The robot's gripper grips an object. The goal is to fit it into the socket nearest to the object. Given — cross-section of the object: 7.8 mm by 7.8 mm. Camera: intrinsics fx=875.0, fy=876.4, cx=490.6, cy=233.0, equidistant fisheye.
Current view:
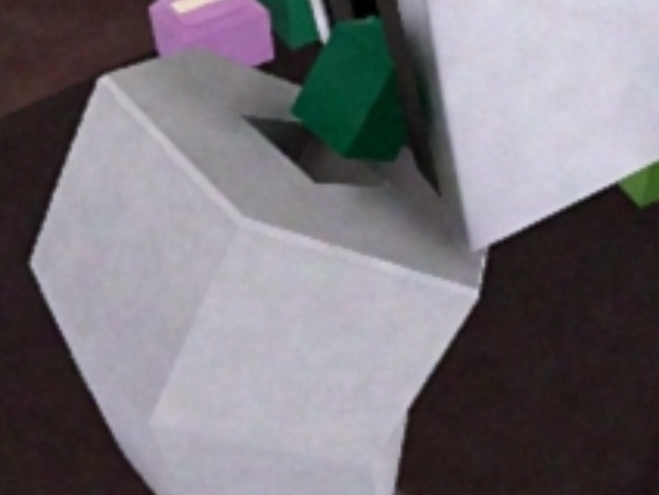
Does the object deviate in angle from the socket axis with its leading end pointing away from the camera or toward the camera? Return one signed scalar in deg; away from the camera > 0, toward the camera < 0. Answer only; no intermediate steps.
0.5
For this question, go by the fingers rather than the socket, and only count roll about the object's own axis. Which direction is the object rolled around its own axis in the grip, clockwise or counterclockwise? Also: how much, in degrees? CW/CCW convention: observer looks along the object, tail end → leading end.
21.4° counterclockwise
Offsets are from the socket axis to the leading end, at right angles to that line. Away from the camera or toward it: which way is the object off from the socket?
away
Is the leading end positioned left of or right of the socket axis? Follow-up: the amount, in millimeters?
1.5 mm right
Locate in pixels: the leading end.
(342, 137)
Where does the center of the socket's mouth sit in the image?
(316, 151)
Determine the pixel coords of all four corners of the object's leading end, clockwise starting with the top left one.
(289, 111), (341, 118), (394, 161), (343, 158)
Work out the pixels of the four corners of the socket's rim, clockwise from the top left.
(239, 114), (318, 124), (392, 187), (315, 183)
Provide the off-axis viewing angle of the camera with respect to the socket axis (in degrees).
71.8
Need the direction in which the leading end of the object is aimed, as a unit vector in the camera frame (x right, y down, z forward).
[-0.50, 0.81, 0.30]
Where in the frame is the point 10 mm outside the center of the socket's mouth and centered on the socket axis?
(369, 54)
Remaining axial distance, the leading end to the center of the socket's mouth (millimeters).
1.2 mm
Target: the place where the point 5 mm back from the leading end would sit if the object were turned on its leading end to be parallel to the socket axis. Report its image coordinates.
(367, 91)
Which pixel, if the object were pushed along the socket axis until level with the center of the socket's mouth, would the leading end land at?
(336, 147)
